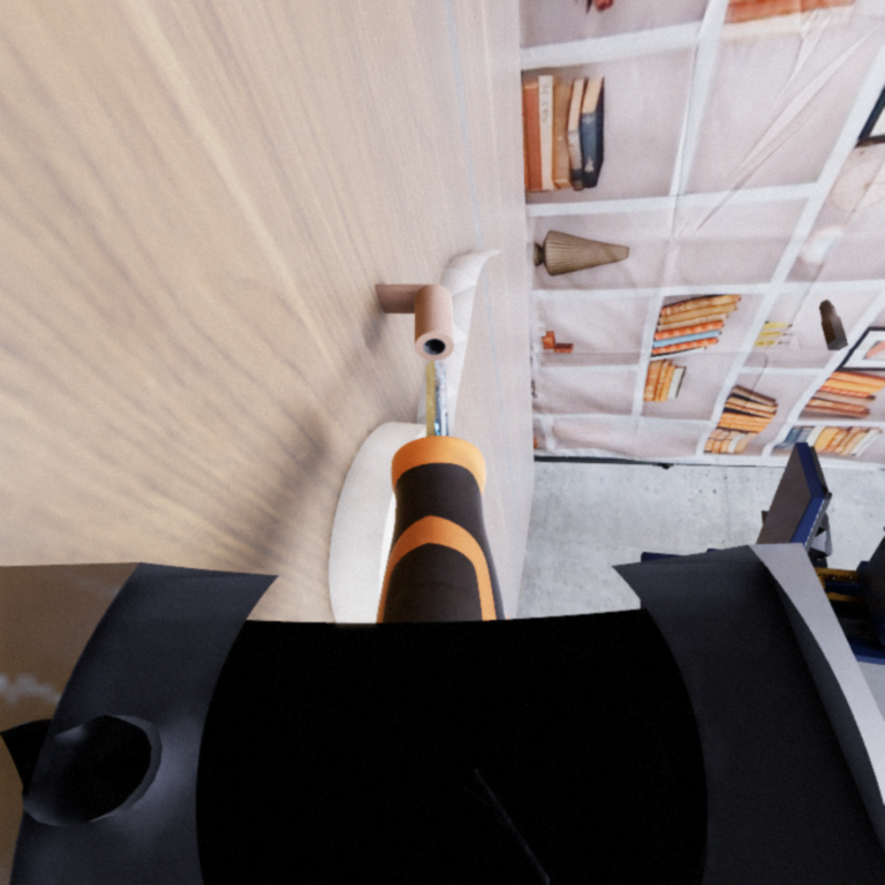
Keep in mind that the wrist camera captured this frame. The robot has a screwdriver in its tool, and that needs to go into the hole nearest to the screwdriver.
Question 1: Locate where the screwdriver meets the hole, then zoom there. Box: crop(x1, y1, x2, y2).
crop(360, 300, 490, 430)
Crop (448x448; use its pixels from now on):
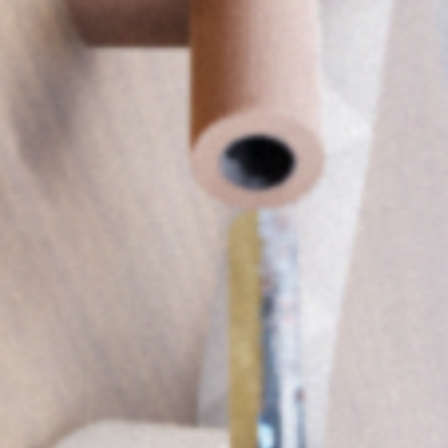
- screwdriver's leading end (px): (262, 234)
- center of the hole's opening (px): (257, 162)
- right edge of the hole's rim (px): (294, 162)
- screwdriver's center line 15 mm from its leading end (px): (264, 322)
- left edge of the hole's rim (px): (221, 163)
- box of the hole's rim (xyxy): [221, 135, 294, 188]
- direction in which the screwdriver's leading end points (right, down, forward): [-0.03, -0.78, 0.63]
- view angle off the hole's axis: 44°
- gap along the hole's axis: 11.5 mm
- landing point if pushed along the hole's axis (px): (260, 166)
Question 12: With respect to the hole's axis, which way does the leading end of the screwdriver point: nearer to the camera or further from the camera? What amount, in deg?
5° further
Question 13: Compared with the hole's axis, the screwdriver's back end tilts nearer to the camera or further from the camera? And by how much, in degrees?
5° nearer
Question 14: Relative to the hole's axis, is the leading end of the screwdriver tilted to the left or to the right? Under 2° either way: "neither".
neither
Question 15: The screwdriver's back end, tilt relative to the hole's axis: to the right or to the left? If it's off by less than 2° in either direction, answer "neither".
neither
